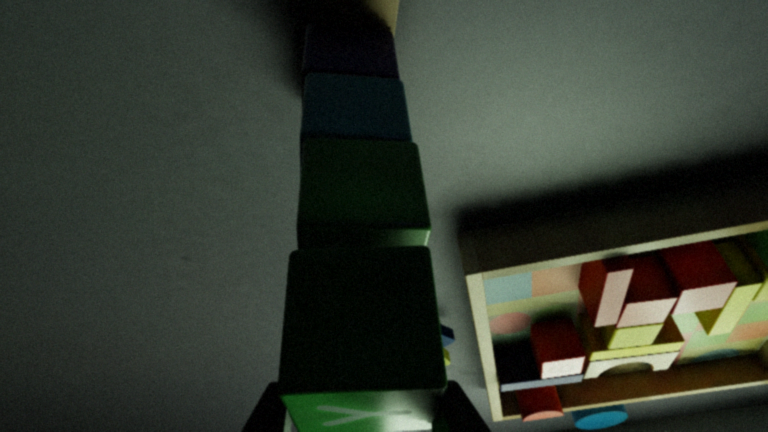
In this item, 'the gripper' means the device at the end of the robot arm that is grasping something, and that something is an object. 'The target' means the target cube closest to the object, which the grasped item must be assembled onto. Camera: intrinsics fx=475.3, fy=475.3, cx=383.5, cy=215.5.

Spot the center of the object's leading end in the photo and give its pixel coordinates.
(361, 281)
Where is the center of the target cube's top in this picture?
(361, 266)
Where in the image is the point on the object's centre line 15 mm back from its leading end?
(363, 343)
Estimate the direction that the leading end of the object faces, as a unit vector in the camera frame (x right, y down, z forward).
[-0.05, -0.79, 0.61]
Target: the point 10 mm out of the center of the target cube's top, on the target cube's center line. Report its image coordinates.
(362, 303)
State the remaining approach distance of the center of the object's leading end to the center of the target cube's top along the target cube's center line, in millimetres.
3.9 mm
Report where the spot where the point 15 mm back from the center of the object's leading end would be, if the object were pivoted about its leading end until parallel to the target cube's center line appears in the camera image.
(363, 341)
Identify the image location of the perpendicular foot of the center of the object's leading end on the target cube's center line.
(362, 280)
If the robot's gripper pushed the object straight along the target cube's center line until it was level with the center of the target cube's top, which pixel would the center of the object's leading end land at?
(361, 267)
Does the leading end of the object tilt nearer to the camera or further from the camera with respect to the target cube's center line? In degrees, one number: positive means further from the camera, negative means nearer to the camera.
-4
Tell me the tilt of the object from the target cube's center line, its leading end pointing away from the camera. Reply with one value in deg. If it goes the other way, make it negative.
-4
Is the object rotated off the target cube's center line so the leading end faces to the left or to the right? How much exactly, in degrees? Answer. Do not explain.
0°
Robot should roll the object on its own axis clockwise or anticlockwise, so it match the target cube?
clockwise
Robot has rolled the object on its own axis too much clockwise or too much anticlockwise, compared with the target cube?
anticlockwise
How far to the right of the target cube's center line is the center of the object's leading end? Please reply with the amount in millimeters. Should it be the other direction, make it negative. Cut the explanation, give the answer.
0.0
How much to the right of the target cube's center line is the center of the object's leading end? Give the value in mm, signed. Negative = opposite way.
0.0
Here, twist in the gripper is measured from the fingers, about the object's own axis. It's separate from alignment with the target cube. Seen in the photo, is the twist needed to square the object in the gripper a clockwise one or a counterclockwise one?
It's a clockwise twist.
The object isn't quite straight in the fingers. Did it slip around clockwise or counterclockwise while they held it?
It slipped around counterclockwise, 5 degrees.
